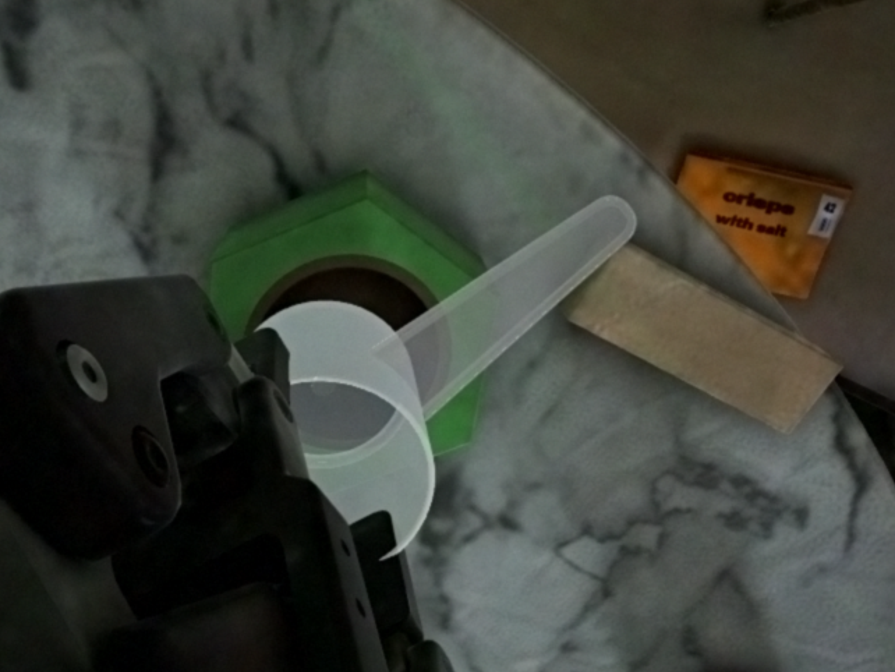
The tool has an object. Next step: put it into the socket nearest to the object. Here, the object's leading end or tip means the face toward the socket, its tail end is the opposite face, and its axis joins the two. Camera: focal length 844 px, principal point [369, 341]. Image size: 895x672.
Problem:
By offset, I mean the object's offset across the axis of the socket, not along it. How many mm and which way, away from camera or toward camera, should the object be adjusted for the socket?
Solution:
6 mm toward the camera.
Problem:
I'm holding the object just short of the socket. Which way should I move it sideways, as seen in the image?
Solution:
Right.
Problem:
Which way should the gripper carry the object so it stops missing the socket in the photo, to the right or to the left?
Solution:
It should carry it to the right.
